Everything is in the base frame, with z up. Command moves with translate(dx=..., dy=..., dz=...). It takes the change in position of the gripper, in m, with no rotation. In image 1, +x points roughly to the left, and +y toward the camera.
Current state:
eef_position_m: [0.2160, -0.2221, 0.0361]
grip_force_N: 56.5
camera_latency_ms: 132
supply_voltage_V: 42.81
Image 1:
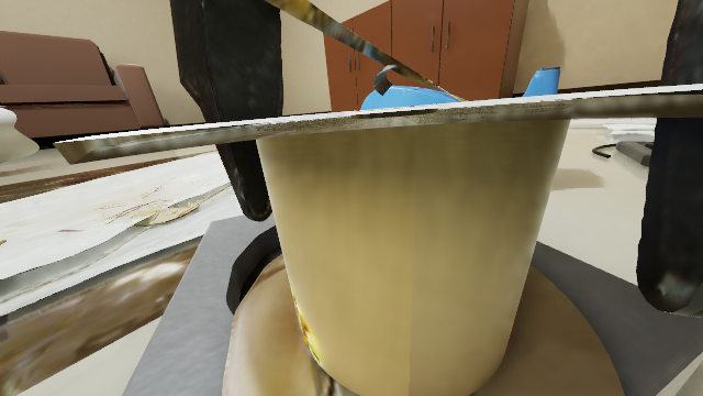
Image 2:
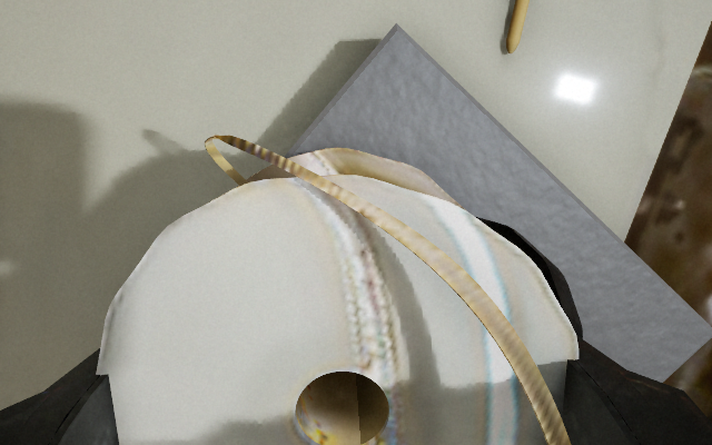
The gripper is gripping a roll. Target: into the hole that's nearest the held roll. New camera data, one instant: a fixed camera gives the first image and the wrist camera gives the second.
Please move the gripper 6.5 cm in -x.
translate(dx=-0.0650, dy=0.0000, dz=0.0000)

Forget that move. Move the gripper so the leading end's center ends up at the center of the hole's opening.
translate(dx=0.0124, dy=-0.0263, dz=-0.0034)
